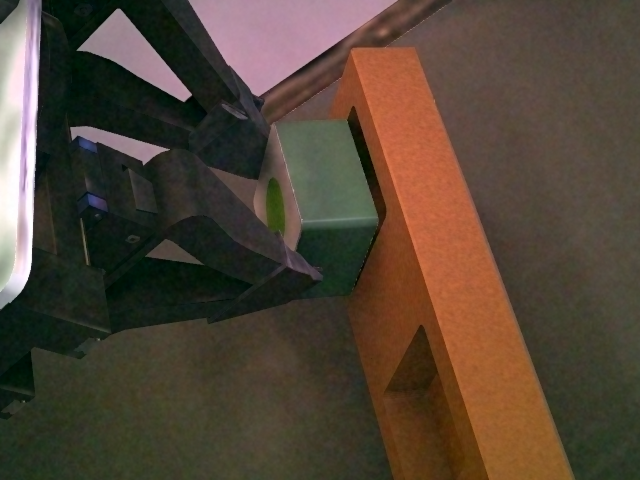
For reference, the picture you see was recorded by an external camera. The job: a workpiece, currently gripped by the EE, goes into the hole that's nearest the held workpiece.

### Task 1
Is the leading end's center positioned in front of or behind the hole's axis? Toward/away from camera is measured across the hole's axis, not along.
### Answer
Behind
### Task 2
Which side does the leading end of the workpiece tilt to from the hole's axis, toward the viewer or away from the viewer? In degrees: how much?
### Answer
1 deg toward
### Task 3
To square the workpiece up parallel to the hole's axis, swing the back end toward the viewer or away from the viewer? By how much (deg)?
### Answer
1 deg toward
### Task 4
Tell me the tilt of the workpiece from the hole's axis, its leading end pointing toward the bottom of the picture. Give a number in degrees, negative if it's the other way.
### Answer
-1
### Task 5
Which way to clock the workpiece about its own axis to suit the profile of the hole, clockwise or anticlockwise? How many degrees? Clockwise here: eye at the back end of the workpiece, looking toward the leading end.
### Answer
0 deg
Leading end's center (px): (348, 208)
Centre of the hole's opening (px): (353, 198)
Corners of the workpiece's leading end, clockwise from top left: (346, 115), (380, 220), (350, 298), (320, 197)
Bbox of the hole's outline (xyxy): [323, 102, 387, 293]
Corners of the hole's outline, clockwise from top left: (353, 102), (387, 212), (352, 293), (323, 187)
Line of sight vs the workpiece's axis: 71 deg
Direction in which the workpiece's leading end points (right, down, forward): [0.95, -0.07, 0.29]
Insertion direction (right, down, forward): [0.95, -0.05, 0.30]
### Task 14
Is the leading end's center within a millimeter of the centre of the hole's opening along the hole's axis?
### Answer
Yes
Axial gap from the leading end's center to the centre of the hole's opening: 1 mm
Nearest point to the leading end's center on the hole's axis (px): (350, 199)
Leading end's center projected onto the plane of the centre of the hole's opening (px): (350, 208)
